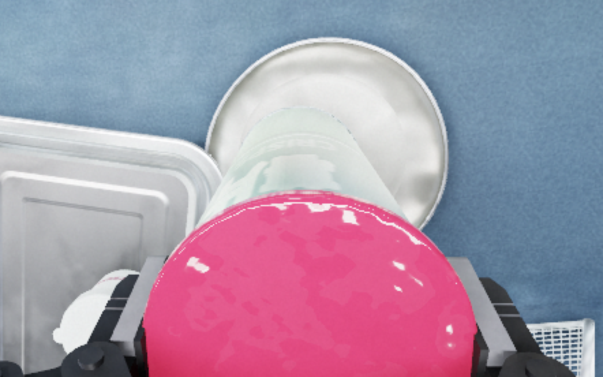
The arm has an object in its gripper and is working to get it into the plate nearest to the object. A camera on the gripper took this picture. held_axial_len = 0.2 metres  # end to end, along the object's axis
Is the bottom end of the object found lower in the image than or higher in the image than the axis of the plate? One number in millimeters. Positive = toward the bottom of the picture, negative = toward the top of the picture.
0.7

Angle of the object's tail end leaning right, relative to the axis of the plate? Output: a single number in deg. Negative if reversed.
0

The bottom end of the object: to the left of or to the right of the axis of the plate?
left

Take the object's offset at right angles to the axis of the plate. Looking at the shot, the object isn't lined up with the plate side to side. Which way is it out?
Left

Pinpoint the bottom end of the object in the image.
[298, 168]

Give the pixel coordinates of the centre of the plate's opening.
[324, 164]

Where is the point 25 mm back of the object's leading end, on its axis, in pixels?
[298, 178]

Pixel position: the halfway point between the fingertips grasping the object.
[302, 285]

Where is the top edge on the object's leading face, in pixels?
[300, 105]

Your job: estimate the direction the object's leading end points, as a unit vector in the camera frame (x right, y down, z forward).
[0.11, -0.26, 0.96]

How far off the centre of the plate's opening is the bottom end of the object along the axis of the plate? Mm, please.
Hard to tell from nearly end-on: roughly 0 to 19 mm. A look from the side would help.

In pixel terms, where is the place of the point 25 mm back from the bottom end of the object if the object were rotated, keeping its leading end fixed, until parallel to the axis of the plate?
[298, 178]

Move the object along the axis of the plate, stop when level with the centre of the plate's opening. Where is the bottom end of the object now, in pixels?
[298, 164]
